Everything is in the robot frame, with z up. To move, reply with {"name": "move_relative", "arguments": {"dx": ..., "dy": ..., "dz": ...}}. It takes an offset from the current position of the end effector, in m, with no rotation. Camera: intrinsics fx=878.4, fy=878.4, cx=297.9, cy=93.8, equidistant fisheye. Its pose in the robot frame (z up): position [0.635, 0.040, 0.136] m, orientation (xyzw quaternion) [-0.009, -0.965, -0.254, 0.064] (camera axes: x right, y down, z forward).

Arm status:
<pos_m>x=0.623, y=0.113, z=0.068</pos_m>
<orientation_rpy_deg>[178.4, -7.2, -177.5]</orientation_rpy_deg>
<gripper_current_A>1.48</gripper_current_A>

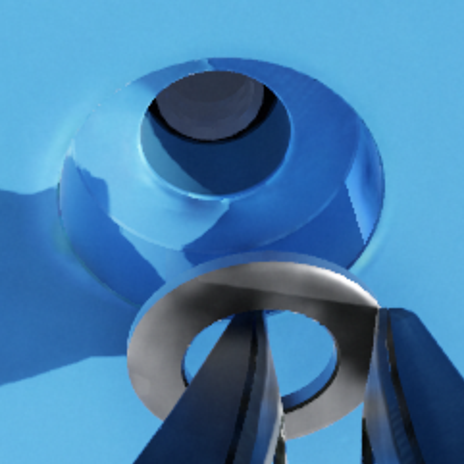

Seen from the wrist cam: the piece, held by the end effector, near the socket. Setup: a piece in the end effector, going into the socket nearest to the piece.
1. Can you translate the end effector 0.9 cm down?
{"name": "move_relative", "arguments": {"dx": 0.000, "dy": 0.000, "dz": -0.009}}

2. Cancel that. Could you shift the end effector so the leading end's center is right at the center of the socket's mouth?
{"name": "move_relative", "arguments": {"dx": 0.003, "dy": -0.009, "dz": -0.016}}
